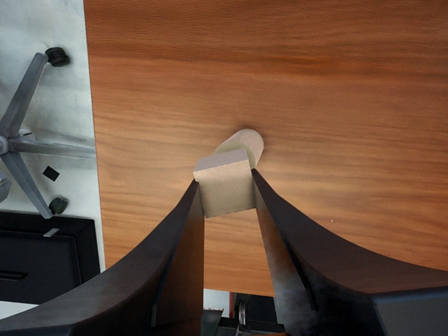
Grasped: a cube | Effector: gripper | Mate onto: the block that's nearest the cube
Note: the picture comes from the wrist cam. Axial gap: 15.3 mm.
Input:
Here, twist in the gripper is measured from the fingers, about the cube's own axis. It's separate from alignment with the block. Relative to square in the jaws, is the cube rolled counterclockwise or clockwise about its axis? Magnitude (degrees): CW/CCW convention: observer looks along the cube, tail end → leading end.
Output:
6 degrees counterclockwise
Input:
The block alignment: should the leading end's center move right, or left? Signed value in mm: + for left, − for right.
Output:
-3.6
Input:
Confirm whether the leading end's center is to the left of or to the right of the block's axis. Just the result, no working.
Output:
left
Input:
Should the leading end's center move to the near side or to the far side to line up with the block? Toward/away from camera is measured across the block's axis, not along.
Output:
near side
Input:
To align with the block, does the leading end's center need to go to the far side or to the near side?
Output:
near side
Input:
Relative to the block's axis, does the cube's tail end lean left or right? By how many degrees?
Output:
4 degrees right
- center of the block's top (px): [233, 163]
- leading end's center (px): [226, 173]
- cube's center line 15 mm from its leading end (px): [226, 182]
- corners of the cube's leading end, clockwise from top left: [198, 158], [244, 147], [253, 188], [209, 198]
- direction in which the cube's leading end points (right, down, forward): [0.00, -0.30, 0.95]
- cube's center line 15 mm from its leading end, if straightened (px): [224, 181]
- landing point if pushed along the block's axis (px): [227, 166]
